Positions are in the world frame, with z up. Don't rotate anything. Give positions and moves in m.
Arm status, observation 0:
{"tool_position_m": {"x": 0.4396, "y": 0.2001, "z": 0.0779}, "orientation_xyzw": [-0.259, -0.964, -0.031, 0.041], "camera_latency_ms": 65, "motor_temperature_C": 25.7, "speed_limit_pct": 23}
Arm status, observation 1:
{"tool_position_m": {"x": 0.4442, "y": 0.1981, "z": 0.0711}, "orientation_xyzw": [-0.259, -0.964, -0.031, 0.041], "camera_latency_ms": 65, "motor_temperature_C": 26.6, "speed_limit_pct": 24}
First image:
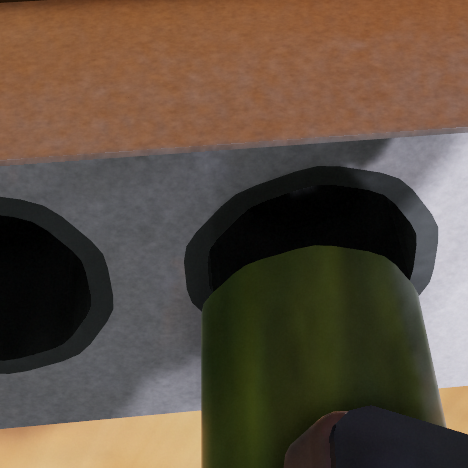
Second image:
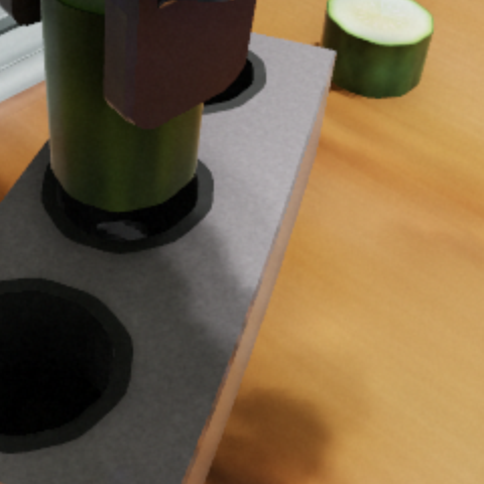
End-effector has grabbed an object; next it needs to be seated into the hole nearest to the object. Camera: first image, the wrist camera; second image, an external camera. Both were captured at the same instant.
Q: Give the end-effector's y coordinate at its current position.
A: 0.1981 m
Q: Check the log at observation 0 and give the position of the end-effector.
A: {"x": 0.4396, "y": 0.2001, "z": 0.0779}
